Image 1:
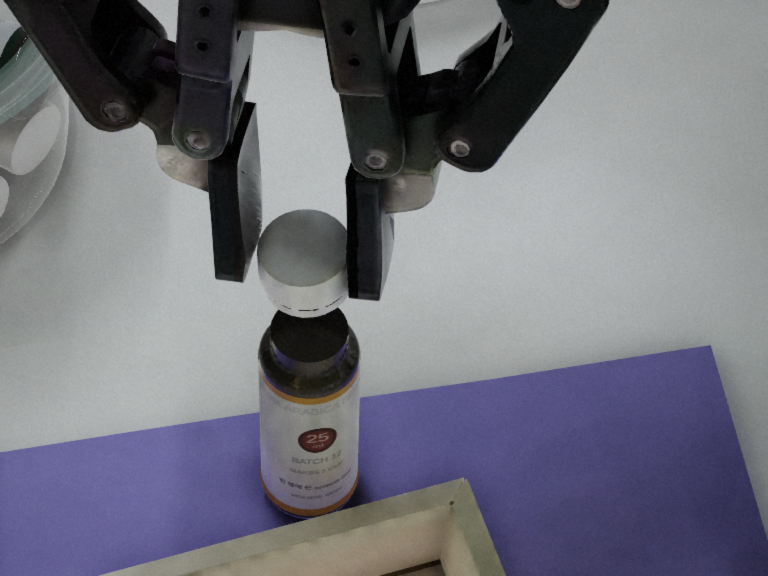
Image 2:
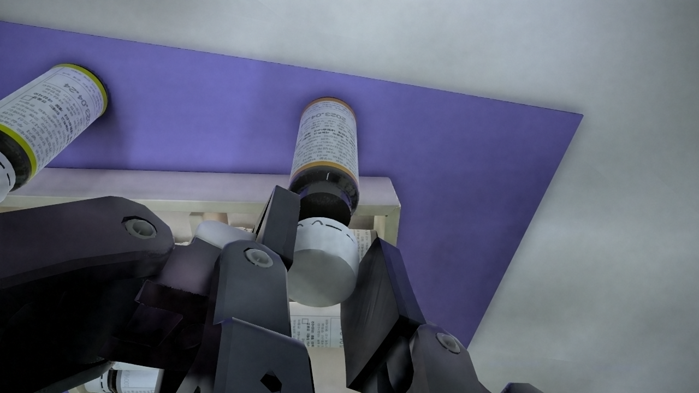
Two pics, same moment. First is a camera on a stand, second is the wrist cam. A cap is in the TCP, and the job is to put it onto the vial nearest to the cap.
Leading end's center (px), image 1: [308, 279]
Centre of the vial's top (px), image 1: [309, 329]
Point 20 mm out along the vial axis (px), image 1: [309, 280]
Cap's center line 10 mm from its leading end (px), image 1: [305, 255]
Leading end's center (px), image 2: [321, 245]
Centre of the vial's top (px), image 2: [322, 216]
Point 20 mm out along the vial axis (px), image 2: [319, 258]
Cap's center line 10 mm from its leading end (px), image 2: [317, 270]
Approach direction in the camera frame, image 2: [-0.01, -0.56, 0.83]
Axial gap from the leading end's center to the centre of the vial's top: 17 mm
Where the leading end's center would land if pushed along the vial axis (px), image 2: [323, 210]
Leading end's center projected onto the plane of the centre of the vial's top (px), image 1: [308, 321]

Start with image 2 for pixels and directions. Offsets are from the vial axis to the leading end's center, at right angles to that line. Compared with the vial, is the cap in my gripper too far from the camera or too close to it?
It's too close to the camera.

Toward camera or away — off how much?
2 mm toward the camera.

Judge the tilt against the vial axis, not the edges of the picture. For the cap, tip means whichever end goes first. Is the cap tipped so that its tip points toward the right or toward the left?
Its tip points toward the right.

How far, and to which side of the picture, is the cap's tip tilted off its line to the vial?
4° to the right

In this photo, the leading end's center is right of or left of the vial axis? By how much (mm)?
0 mm

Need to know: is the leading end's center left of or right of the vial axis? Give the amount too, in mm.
0 mm
